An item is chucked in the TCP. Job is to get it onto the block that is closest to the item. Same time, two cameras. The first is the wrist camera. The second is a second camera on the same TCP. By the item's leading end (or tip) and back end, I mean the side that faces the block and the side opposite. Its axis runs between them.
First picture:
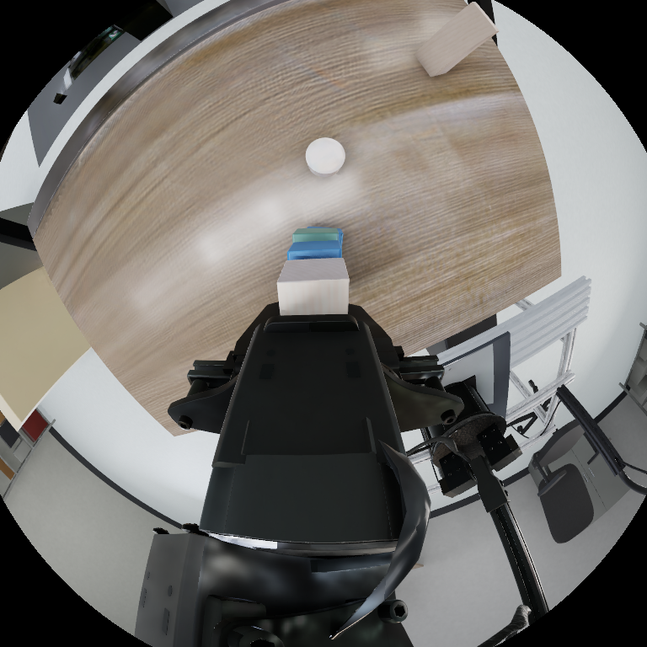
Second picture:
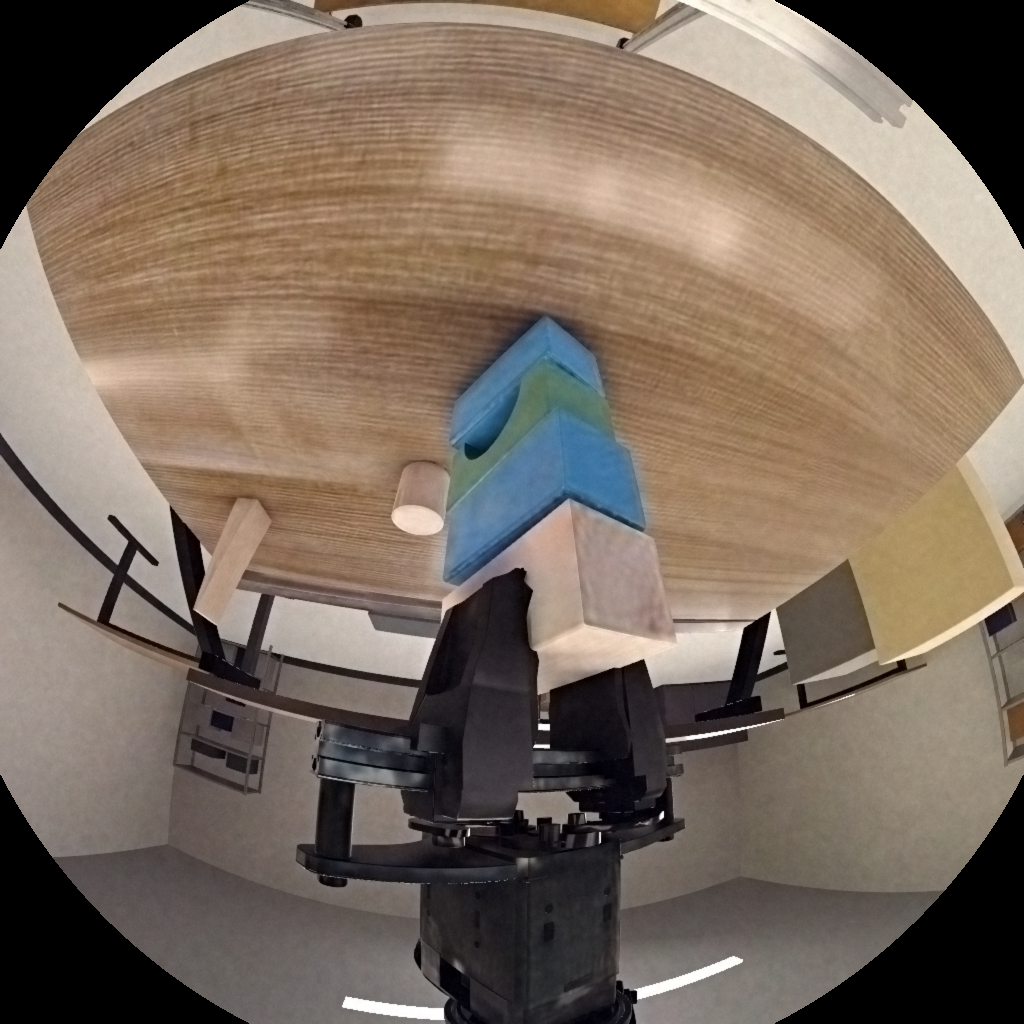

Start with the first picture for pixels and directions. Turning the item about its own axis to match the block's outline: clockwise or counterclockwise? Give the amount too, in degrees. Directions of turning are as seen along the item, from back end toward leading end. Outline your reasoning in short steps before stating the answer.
Across its leading end, its midline runs from [289, 310] to [342, 309]
Matched to the block, that would run from [289, 310] to [342, 309]
So it's rolled about 0°
Answer: 0 degrees
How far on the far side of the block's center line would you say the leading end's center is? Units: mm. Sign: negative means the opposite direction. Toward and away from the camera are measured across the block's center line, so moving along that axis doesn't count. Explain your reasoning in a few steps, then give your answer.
The first picture: leading end at [316, 309], block at [315, 303]
The second picture: leading end at [537, 572], block at [533, 561]
Let g be the gap along the axis, d the offset away from the first picture's camera, and s the offset to the right in the first picture
s ≈ 0.1 mm
In the first picture it looks 3.7 mm out along the axis: 0.4 g + 0.92 d = 3.7
In the second picture it looks 3.2 mm out along the axis: 0.88 g - 0.36 d - 0.31 s = 3.2
Solving: g = 4.5 mm, d = 2.1 mm
Answer: 2.1
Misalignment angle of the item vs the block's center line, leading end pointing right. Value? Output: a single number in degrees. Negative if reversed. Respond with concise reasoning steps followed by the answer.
Leading end at [316, 309]
10 mm back along its center line: [315, 319]
If it were straight, that would be at [315, 318]
The difference has a component of 0.1 px left
At about 1.92 px/mm, that's 0.1 / 1.92 = 0.1 mm
Its back end leans asin(0.1 / 10) = 1° that way, so its leading end points right
Answer: 1
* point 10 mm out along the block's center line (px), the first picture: [315, 310]
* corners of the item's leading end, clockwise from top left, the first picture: [285, 258], [343, 257], [340, 351], [293, 352]
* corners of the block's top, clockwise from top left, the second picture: [440, 582], [565, 487], [649, 531], [513, 604]
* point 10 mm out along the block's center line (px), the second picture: [533, 592]
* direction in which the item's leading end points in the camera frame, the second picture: [-0.01, -0.78, 0.62]
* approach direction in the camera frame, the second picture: [0.03, -0.81, 0.58]
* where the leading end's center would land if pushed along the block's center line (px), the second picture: [537, 558]
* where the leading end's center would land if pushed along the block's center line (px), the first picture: [316, 306]
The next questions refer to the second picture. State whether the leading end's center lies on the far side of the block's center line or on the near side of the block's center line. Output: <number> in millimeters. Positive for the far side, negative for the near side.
-1.6
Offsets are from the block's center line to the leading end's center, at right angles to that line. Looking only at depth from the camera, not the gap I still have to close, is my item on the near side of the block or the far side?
It's on the near side.
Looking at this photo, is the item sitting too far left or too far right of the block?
It's sitting too far right.
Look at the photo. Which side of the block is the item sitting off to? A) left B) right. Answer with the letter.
B
